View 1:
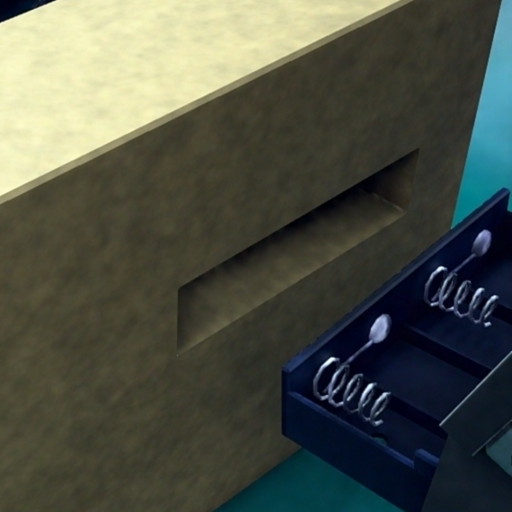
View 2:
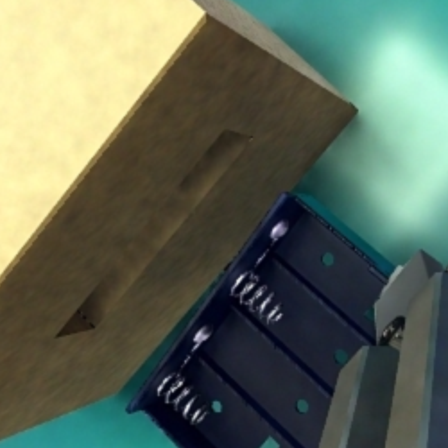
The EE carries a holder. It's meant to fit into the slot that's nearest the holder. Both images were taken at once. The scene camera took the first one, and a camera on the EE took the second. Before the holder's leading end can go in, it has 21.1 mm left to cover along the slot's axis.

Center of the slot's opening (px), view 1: (303, 247)
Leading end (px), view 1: (394, 302)
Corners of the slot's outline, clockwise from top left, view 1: (177, 288), (419, 146), (407, 213), (176, 356)
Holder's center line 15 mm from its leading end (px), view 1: (471, 340)
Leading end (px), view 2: (215, 300)
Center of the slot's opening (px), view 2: (154, 236)
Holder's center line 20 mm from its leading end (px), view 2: (278, 358)
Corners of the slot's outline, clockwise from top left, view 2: (225, 128), (253, 137), (94, 328), (53, 338)
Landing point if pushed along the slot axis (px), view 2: (153, 237)
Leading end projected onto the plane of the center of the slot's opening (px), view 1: (303, 245)

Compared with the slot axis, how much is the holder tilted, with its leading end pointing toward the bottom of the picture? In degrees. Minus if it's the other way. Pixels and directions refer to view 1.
+5.7

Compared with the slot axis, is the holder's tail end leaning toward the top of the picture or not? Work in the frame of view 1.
Yes

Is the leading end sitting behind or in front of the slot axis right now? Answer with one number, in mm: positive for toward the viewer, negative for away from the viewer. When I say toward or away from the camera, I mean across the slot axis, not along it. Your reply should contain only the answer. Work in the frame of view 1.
+0.4

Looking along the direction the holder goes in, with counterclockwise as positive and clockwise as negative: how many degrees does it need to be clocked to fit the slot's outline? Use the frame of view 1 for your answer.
-2.0°

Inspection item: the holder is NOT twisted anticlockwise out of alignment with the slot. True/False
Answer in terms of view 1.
False

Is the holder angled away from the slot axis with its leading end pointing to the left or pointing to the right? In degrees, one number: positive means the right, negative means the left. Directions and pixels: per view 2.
-2.3
